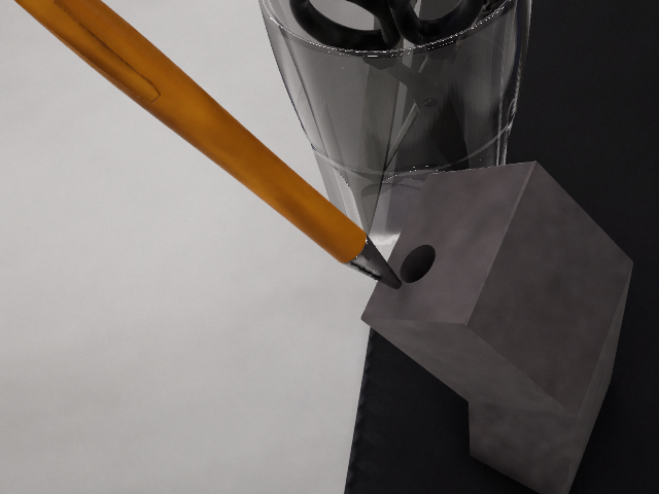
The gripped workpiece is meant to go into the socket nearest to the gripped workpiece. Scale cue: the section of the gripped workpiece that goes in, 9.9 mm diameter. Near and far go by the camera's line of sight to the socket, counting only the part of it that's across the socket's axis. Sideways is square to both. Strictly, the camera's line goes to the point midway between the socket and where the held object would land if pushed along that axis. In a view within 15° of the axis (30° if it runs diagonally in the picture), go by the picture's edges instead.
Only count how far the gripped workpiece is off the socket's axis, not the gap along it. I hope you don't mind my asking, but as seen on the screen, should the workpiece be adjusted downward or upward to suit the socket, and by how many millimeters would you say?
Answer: Upward, 7 mm
